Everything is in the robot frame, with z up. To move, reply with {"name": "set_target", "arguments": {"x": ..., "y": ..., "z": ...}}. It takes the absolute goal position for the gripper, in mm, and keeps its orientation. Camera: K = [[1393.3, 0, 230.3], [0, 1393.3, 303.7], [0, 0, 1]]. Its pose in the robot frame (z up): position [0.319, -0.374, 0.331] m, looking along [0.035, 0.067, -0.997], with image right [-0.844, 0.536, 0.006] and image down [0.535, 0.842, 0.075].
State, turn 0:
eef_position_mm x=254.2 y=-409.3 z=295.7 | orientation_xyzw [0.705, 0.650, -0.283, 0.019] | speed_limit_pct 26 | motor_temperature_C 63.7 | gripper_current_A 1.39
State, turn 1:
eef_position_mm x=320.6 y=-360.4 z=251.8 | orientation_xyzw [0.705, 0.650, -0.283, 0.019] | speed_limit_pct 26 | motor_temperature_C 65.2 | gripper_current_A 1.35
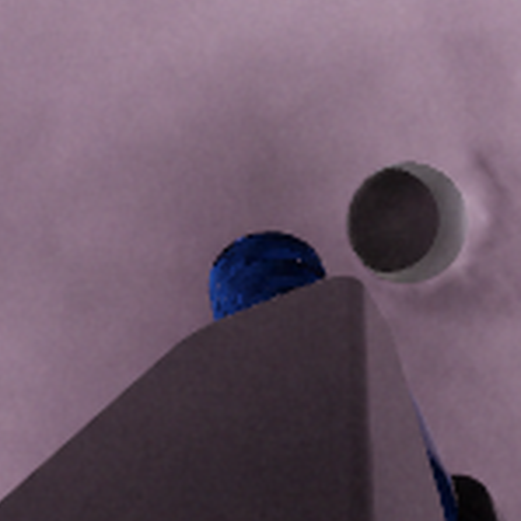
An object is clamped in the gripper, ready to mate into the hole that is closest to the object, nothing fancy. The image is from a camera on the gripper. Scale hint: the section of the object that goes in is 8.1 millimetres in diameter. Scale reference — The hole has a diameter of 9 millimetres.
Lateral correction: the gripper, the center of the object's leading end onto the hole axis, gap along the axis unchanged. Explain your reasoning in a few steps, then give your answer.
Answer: Now at x=320.6 y=-360.4 z=251.8
Move by x=-11.4 y=2.8 z=0.0
x: 320.6 - 11.4 = 309.2
y: -360.4 + 2.8 = -357.6
z: 251.8 + 0.0 = 251.8
Answer: {"name": "set_target", "arguments": {"x": 309.2, "y": -357.6, "z": 251.8}}
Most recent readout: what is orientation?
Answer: [0.705, 0.650, -0.283, 0.019]
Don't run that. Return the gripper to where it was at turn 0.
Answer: {"name": "set_target", "arguments": {"x": 254.2, "y": -409.3, "z": 295.7}}
